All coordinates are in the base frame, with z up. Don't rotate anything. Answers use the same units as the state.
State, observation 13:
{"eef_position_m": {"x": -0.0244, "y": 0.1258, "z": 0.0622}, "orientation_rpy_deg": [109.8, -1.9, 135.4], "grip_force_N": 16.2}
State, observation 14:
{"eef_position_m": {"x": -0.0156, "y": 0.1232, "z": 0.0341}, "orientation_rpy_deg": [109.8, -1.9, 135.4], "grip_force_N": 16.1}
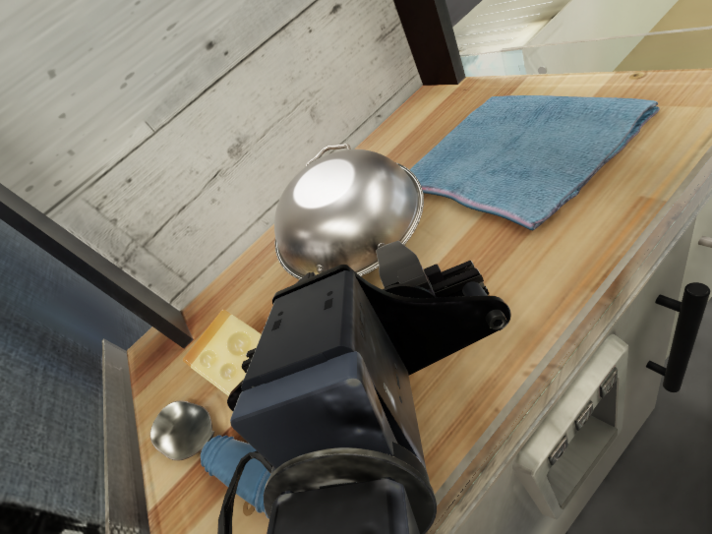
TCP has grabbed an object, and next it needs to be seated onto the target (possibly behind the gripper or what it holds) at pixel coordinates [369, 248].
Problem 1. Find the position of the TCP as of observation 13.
{"x": -0.0244, "y": 0.1258, "z": 0.0622}

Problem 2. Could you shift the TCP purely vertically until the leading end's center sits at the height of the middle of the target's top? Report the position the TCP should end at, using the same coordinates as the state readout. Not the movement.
{"x": -0.0156, "y": 0.1232, "z": 0.0000}
